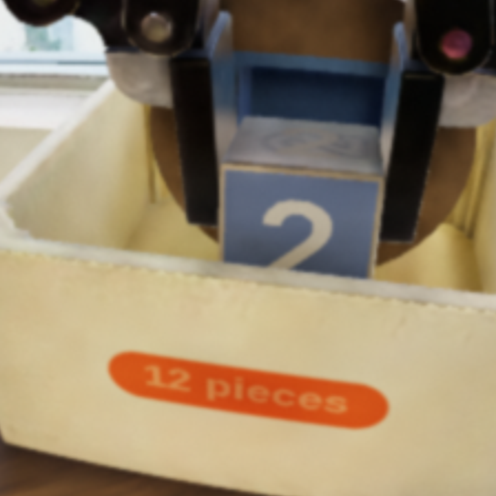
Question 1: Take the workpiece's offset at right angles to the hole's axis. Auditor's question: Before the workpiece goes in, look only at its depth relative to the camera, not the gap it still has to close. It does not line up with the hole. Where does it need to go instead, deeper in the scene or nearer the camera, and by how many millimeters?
Nearer the camera, 9.6 mm
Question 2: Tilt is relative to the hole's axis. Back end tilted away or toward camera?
toward
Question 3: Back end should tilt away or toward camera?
away
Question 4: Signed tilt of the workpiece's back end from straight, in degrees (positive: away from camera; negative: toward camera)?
-5°
